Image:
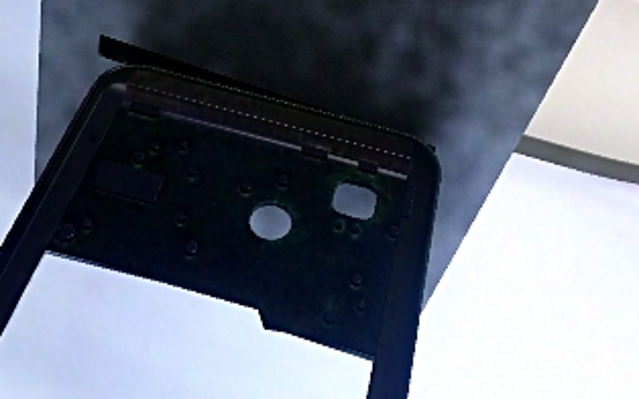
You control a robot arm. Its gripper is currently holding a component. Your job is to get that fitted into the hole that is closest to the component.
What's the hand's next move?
Roll the component 5.2° clockwise, as seen from its rear end. Move the component 2.5 mm left. Then slide it straight in.
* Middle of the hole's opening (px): [264, 100]
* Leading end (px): [273, 105]
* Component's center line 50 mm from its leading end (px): [204, 303]
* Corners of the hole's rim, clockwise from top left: [99, 34], [436, 147], [427, 166], [97, 55]
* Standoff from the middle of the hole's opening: 0.4 mm
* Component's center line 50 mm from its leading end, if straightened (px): [201, 302]
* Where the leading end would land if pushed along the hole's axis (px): [274, 104]
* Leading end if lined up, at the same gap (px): [263, 101]
